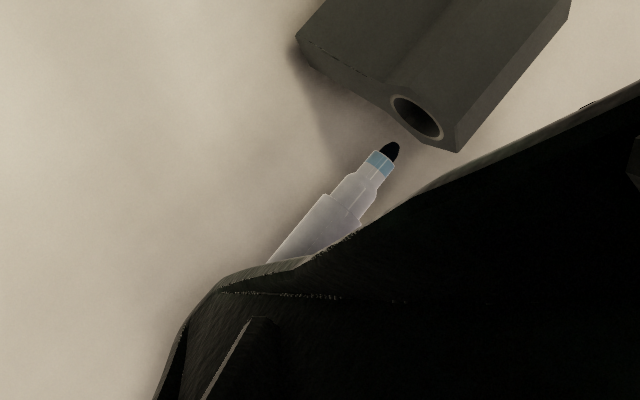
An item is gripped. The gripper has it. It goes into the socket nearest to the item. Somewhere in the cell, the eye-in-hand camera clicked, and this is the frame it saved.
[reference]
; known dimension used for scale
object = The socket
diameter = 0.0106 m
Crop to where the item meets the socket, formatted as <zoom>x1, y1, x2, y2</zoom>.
<zoom>270, 40, 510, 280</zoom>
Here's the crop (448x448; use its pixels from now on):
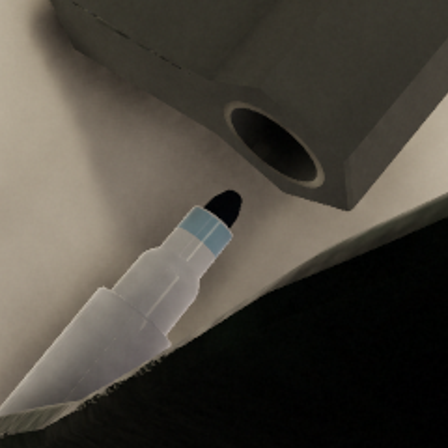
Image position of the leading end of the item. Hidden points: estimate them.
(236, 193)
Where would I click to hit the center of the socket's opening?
(272, 145)
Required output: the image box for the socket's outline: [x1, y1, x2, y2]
[230, 107, 317, 181]
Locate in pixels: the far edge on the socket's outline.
(261, 159)
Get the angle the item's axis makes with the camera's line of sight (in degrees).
74°
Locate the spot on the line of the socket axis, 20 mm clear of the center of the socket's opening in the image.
(144, 298)
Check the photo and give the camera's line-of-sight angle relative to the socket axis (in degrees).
70°
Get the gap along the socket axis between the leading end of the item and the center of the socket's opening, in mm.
5.4 mm
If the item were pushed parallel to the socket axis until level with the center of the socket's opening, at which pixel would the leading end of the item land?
(269, 154)
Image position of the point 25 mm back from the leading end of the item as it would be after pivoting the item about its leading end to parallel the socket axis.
(77, 383)
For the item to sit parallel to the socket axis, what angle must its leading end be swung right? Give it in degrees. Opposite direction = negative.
0
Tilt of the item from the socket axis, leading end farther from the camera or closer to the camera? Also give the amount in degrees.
0°
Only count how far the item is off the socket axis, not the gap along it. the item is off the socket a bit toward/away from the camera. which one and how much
away, 2.5 mm
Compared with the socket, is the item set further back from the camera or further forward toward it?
Further back
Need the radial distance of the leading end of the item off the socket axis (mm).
2.5 mm
